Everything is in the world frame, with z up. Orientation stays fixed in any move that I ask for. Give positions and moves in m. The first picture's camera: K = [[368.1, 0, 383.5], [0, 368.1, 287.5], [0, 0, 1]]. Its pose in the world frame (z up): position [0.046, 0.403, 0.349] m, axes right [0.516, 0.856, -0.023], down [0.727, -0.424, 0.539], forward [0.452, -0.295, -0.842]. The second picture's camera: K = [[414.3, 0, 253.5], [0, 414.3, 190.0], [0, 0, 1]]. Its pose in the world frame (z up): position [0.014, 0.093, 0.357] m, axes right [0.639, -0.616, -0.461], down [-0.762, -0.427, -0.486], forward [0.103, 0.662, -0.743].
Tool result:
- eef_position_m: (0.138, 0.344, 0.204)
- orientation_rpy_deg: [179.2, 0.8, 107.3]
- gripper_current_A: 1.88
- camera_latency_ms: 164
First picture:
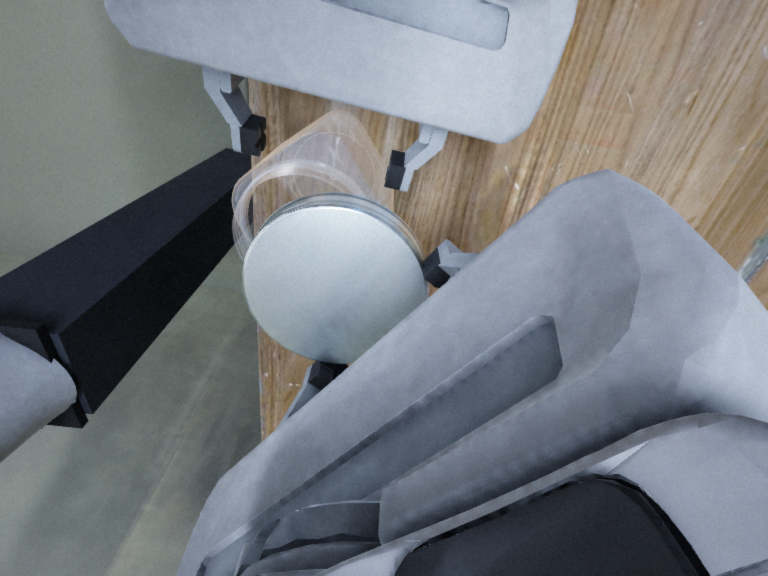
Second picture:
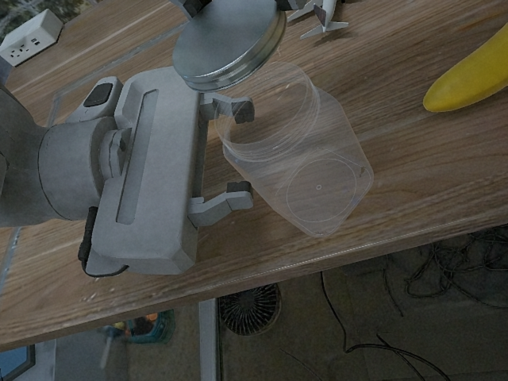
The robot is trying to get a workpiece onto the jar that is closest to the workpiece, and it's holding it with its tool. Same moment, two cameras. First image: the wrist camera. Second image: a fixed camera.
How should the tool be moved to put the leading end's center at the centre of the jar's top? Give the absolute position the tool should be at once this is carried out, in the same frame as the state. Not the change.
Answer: (0.123, 0.324, 0.170)
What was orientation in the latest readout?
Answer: [179.2, 0.8, 107.3]
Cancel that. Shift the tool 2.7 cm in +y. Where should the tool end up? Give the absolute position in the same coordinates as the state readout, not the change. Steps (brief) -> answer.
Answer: Now at (0.138, 0.344, 0.204)
Move by (0.000, 0.027, 0.000)
x: 0.138 + 0.000 = 0.138
y: 0.344 + 0.027 = 0.371
z: 0.204 + 0.000 = 0.204
So: (0.138, 0.371, 0.204)
